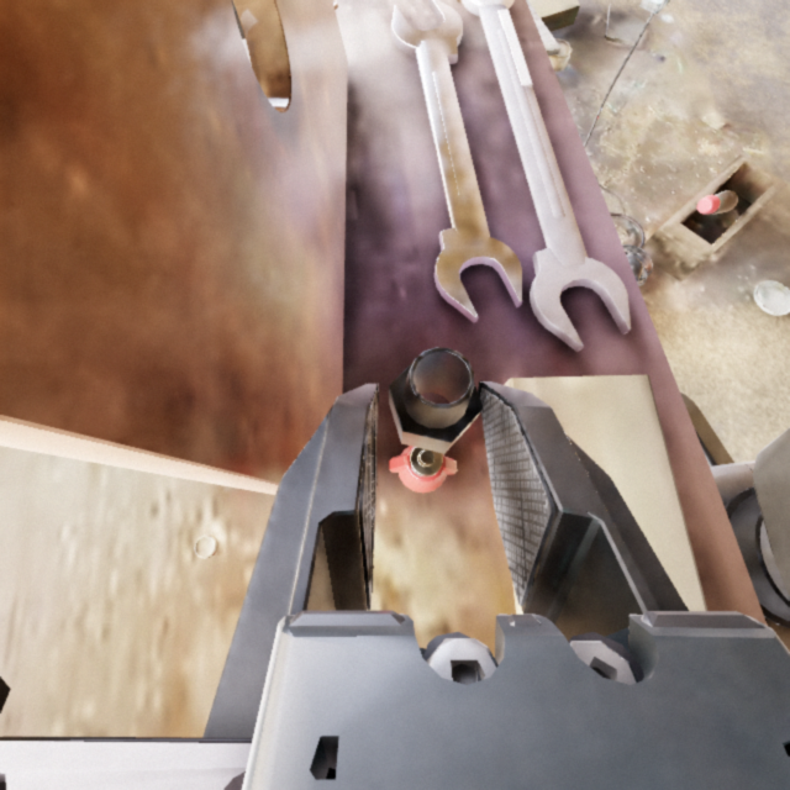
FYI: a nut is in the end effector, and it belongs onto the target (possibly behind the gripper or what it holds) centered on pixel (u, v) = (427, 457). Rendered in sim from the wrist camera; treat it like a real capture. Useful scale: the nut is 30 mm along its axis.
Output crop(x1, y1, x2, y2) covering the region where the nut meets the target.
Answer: crop(370, 320, 530, 480)
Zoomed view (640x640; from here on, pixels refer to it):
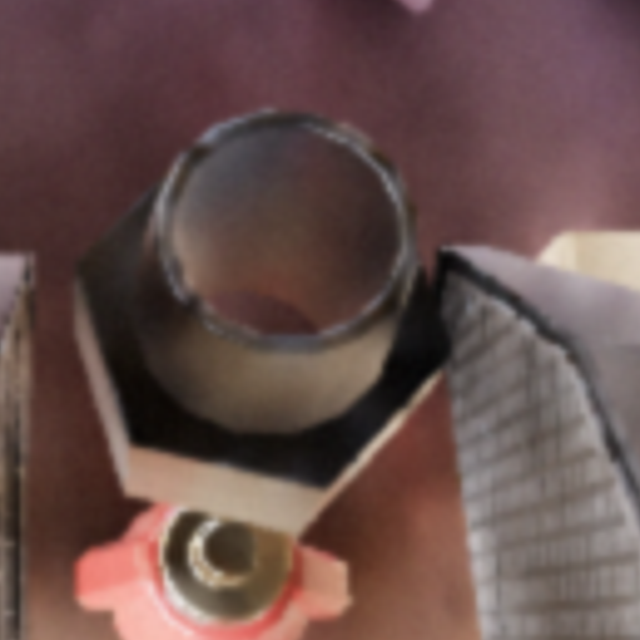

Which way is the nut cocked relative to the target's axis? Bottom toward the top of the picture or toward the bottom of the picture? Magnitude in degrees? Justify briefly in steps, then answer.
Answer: Bottom at (242, 373)
30 mm back along its center line: (287, 227)
If it were straight, that would be at (291, 226)
The difference has a component of 0.5 px toward the bottom of the picture
At about 16.76 px/mm, that's 0.5 / 16.76 = 0.0 mm
Its tail end leans asin(0.0 / 30) = 0° that way
So: 0 degrees

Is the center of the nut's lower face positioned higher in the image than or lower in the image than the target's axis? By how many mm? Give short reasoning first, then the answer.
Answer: Bottom at (242, 373), target at (228, 548)
Gap along the axis ≈ 14.3 mm
Pushed straight on, it lands at (226, 421)
Its miss has a component of 126.6 px toward the top of the picture
Scale that way ≈ 12.19 px/mm
Offset = 126.6 / 12.19 = 10.4 mm
So: 10.4 mm higher
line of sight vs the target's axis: 11 degrees
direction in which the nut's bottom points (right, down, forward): [0.00, 0.32, 0.95]
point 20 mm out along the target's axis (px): (252, 498)
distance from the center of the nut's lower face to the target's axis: 10.4 mm
